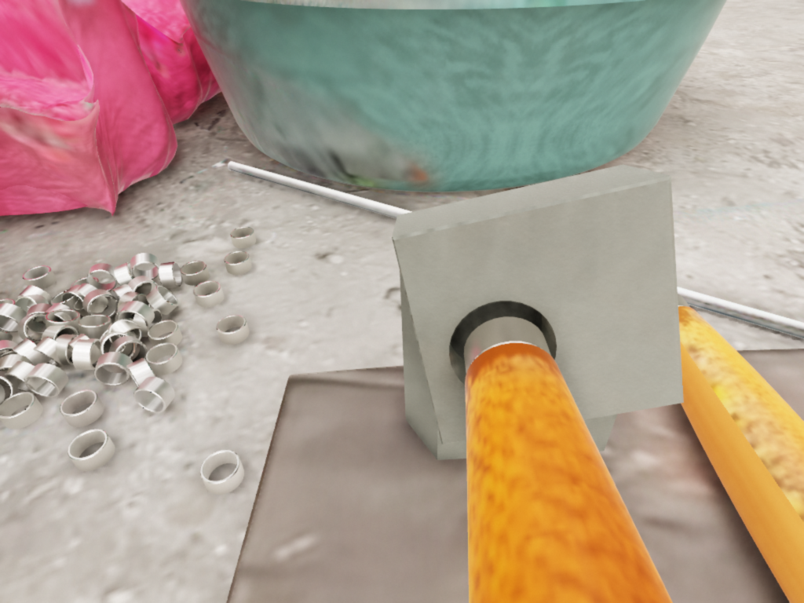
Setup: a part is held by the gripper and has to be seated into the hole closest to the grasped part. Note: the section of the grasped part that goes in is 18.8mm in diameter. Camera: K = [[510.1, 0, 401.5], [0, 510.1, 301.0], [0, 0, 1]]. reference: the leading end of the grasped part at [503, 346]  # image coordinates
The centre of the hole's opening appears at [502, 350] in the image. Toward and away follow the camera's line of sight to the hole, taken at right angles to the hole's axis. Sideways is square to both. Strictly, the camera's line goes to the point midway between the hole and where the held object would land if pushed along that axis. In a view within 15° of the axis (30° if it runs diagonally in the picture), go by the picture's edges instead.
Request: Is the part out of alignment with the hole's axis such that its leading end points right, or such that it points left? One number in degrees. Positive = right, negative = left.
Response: 4
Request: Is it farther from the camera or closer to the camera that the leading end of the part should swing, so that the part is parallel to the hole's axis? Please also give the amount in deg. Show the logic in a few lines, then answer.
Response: Leading end at [503, 346]
50 mm back along its center line: [556, 570]
If it were straight, that would be at [564, 515]
The difference has a component of 57.6 px farther from the camera
At about 6.1 px/mm, that's 57.6 / 6.1 = 9.4 mm
Its tail end leans asin(9.4 / 50) = 11° that way, so its leading end points closer to the camera
=> Farther, 11°
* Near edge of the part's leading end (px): [492, 315]
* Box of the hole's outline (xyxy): [449, 300, 556, 397]
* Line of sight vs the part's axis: 37°
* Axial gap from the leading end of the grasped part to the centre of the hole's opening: 3.1 mm
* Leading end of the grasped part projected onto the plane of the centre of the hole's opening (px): [501, 340]
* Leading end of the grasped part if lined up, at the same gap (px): [504, 357]
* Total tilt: 12°
